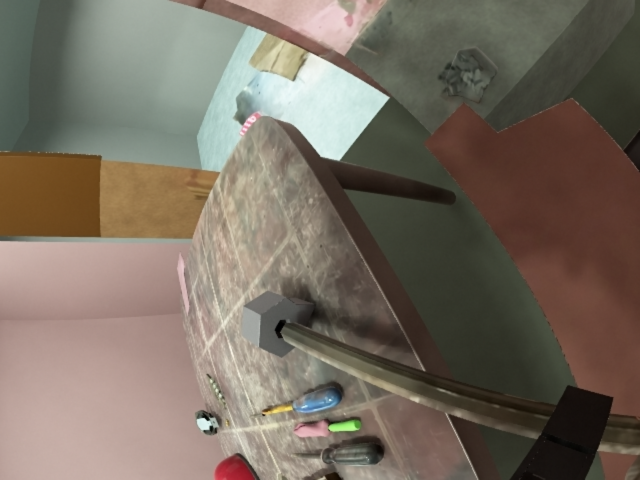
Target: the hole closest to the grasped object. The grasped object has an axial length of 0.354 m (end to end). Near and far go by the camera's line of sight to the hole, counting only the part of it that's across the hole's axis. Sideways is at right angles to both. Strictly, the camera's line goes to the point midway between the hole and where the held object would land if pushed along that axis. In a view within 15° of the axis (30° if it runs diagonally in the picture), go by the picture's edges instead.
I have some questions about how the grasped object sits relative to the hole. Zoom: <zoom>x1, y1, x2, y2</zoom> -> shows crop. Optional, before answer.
<zoom>260, 280, 360, 380</zoom>
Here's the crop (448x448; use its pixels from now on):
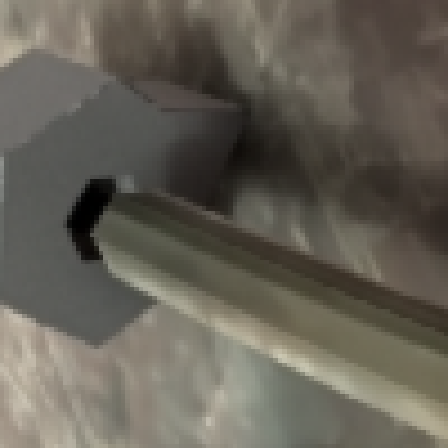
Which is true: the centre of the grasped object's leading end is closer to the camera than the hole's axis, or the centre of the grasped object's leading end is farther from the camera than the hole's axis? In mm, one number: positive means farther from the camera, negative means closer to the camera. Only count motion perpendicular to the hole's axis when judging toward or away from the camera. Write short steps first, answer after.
Leading end at (127, 228), hole at (106, 218)
Gap along the axis ≈ 10.4 mm
Pushed straight in, it lands at (102, 215)
Its miss has a component of 5.8 px closer to the camera
Scale that way ≈ 3.34 px/mm
Offset = 5.8 / 3.34 = 1.7 mm
So: -1.7
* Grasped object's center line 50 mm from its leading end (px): (276, 298)
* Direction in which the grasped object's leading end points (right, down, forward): [-0.67, -0.04, 0.74]
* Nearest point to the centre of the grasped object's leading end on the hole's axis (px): (132, 231)
